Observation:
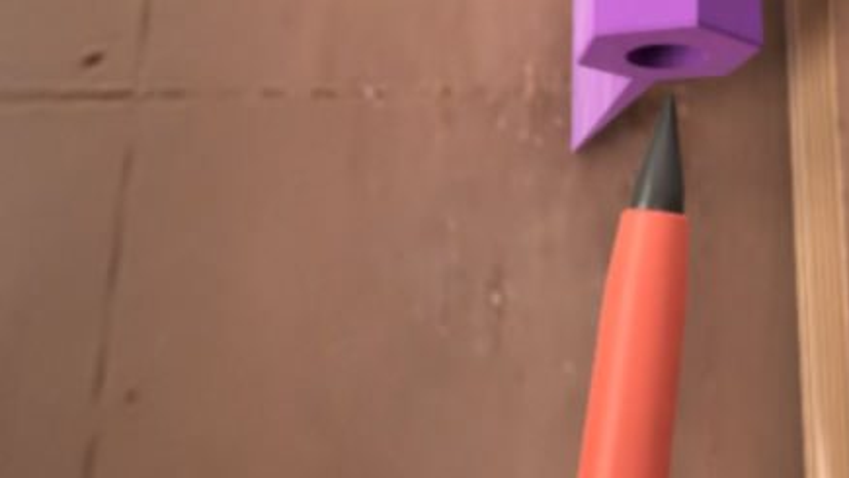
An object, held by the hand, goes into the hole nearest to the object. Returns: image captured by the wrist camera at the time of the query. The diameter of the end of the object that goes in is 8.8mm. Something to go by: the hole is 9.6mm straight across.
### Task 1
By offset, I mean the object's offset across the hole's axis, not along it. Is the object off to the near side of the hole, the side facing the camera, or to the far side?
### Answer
near

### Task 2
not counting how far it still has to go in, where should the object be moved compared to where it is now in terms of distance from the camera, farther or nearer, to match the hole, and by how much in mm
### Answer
farther, 2.5 mm

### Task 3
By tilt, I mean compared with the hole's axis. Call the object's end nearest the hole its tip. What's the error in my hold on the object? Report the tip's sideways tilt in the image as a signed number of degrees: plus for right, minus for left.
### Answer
7°

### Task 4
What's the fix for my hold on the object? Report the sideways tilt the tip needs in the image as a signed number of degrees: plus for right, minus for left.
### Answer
-7°

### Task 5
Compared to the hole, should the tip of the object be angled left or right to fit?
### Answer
Left.
